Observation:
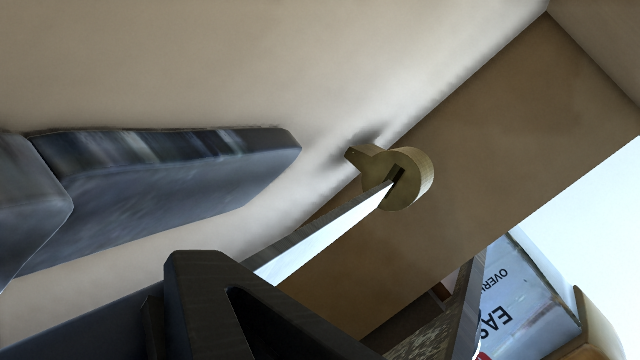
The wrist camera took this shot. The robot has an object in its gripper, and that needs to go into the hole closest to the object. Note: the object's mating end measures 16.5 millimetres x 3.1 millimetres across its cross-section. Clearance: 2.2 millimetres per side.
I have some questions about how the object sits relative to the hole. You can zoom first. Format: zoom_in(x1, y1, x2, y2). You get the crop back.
zoom_in(330, 120, 440, 230)
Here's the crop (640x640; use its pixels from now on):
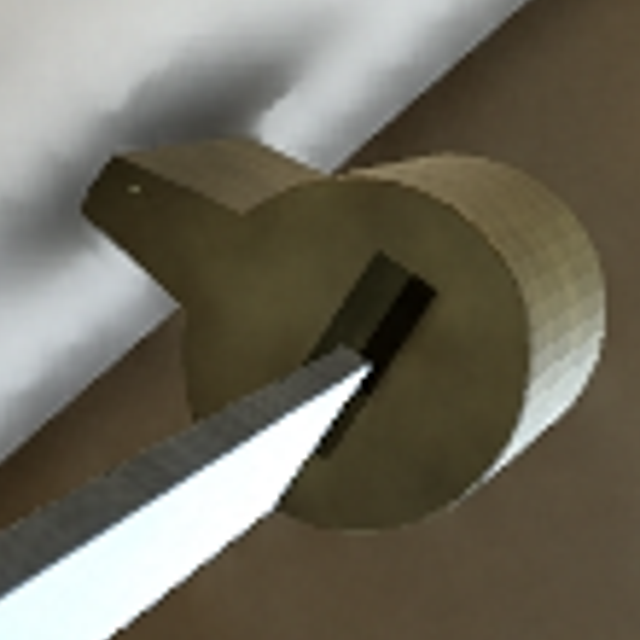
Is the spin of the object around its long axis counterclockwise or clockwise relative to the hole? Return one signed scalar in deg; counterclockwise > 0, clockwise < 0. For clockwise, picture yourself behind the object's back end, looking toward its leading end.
-2
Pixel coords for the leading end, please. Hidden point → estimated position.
(306, 428)
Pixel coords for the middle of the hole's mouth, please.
(352, 356)
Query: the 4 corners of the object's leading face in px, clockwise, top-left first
(344, 343), (372, 363), (268, 511), (241, 491)
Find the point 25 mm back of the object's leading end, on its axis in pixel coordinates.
(236, 475)
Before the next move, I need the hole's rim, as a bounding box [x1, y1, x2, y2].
[267, 249, 439, 461]
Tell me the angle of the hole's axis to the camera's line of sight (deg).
13
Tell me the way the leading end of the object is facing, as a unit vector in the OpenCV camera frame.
[0.33, -0.12, 0.94]
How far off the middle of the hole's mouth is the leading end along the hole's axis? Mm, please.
Hard to tell when looking along the axis: probably 48 to 80 mm. A look from the side would help.
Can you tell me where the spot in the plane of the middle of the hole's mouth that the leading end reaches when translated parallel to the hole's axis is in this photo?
(425, 360)
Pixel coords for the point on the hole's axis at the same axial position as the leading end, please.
(219, 421)
